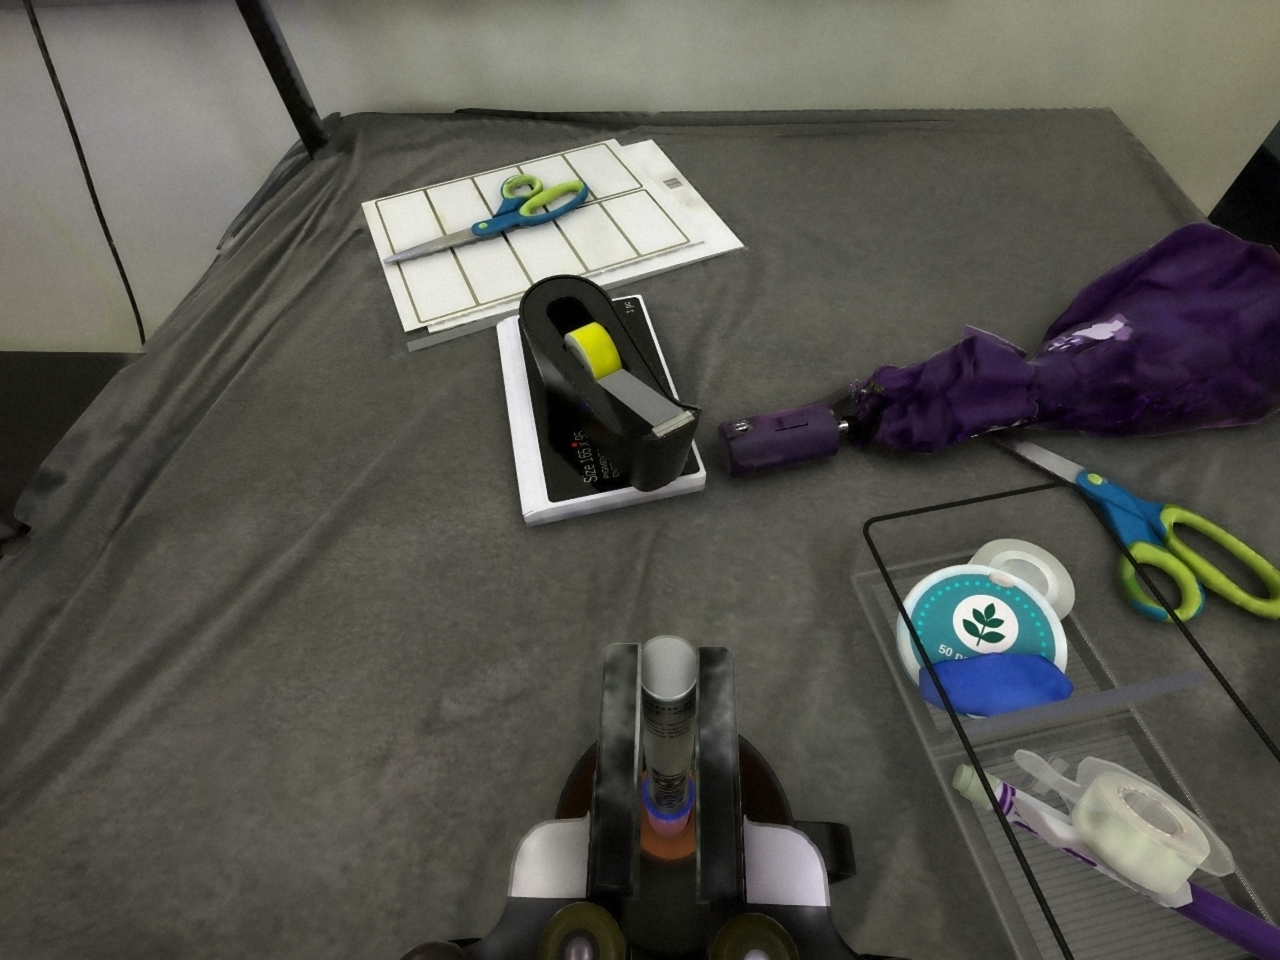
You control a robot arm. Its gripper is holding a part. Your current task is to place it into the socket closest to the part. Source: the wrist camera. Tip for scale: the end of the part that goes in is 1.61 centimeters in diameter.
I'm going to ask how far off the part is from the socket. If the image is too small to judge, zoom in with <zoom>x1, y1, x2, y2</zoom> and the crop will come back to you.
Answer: <zoom>610, 770, 730, 890</zoom>
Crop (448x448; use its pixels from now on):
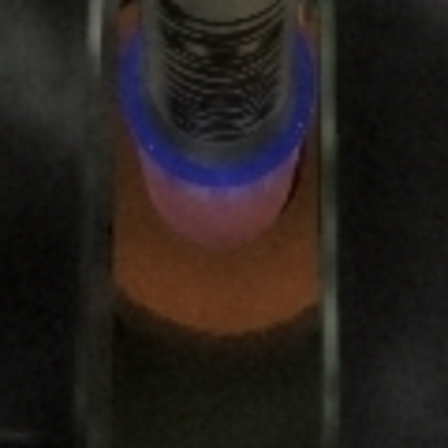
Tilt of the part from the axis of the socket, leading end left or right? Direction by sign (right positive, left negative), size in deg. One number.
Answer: 0
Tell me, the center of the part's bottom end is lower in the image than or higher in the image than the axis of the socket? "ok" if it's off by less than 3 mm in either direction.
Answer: ok
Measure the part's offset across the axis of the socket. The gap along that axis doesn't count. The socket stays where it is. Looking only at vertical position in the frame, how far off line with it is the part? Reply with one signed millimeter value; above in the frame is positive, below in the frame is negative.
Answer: -2.0 mm
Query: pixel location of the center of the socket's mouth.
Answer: [223, 145]
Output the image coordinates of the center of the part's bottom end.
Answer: [218, 163]
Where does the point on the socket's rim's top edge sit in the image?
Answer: [221, 55]
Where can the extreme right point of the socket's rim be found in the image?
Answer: [305, 144]
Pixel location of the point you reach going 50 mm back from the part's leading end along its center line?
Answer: [217, 72]
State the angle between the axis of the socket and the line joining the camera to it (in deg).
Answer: 9°
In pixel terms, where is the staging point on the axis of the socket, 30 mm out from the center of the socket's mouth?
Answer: [224, 92]
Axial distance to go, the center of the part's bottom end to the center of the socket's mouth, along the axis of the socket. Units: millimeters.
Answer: Hard to tell from nearly end-on: probably 0 to 6 mm. A side view would help.
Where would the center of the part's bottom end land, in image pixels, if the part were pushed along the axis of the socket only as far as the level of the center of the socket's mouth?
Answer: [218, 166]
